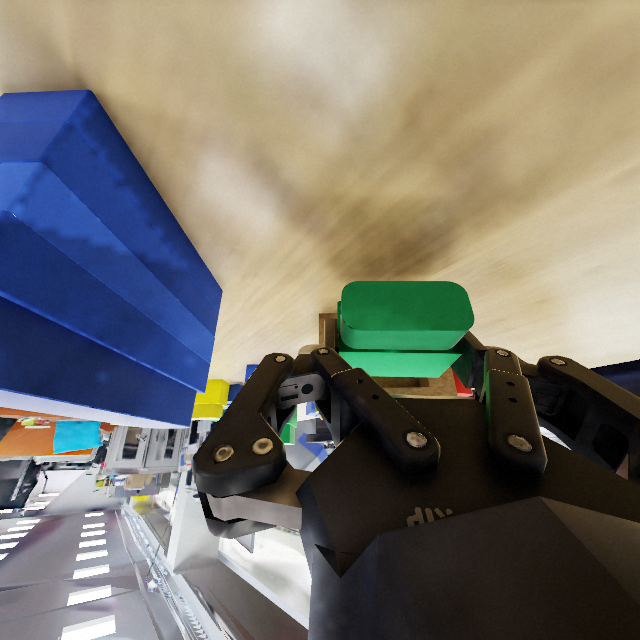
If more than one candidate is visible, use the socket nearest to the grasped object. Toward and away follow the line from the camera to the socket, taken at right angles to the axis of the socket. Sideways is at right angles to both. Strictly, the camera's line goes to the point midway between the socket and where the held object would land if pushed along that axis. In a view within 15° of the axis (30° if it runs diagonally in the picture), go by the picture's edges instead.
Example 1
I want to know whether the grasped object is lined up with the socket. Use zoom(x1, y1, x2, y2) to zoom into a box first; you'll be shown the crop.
zoom(310, 270, 470, 430)
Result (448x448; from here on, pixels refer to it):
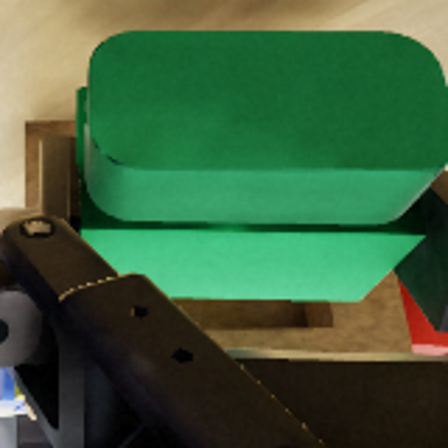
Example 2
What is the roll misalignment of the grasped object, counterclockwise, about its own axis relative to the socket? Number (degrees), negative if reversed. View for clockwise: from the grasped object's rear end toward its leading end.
-2
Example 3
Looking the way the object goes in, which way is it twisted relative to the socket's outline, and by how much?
Clockwise, 2°
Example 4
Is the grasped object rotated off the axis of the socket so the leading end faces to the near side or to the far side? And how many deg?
Near side, 4 degrees
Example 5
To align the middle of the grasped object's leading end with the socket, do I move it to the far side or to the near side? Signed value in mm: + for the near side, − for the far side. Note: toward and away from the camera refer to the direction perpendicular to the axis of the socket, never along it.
-5
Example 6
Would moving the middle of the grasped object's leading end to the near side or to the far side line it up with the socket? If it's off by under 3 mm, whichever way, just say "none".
Far side
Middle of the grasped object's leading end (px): [210, 233]
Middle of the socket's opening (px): [205, 270]
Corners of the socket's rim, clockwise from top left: [86, 216], [314, 212], [334, 328], [90, 331]
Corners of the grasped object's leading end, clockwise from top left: [74, 171], [338, 174], [361, 301], [73, 295]
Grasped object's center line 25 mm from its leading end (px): [230, 185]
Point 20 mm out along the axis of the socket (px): [216, 247]
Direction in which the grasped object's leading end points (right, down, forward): [0.04, 0.50, 0.87]
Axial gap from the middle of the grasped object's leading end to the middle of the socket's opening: 39 mm
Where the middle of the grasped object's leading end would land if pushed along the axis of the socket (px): [189, 279]
